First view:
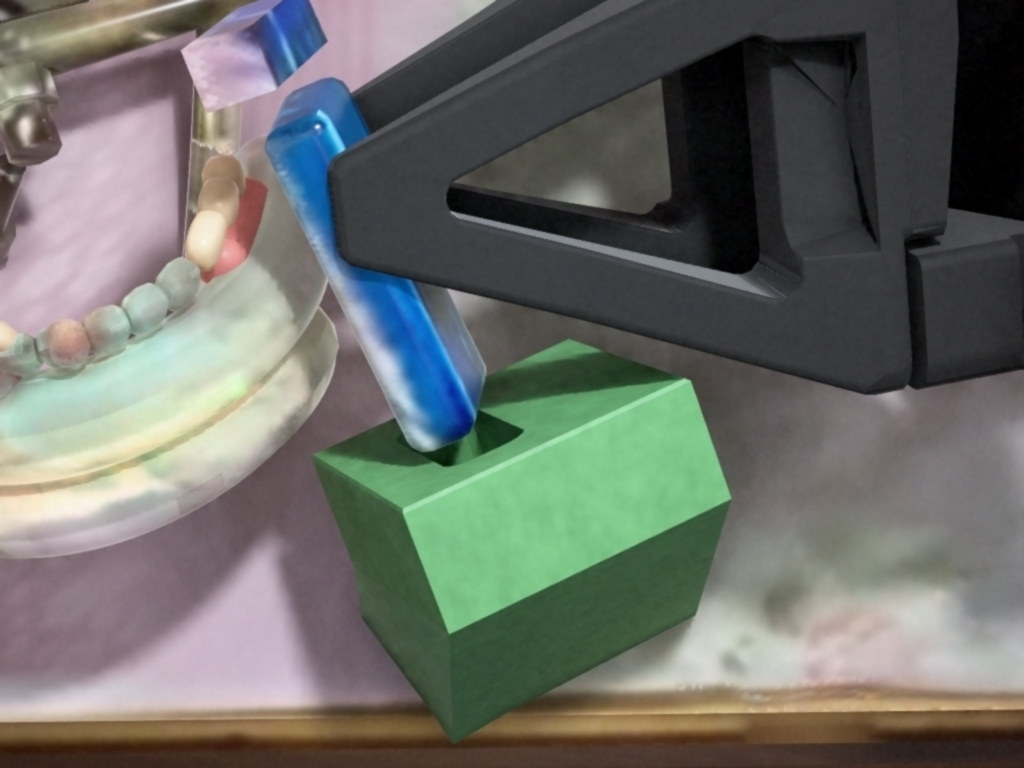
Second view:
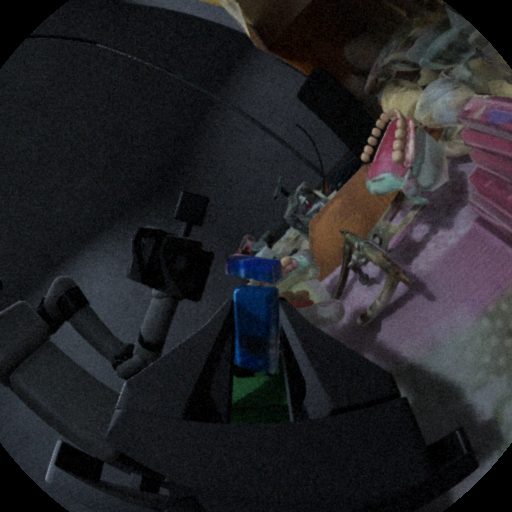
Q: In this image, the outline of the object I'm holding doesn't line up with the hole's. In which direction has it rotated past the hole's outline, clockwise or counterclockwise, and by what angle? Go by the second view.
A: Clockwise, 27°.
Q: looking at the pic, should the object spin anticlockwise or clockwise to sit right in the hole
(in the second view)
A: anticlockwise
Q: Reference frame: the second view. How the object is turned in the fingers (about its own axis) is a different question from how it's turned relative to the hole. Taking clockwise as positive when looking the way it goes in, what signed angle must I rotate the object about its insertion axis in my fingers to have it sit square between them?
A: -19°
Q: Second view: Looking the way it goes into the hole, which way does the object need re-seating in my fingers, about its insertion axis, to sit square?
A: Counterclockwise
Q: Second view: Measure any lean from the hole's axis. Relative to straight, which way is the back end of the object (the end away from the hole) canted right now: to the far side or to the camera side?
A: Far side
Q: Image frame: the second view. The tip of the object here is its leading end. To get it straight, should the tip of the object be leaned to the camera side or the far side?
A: Lean it 2° to the far side.
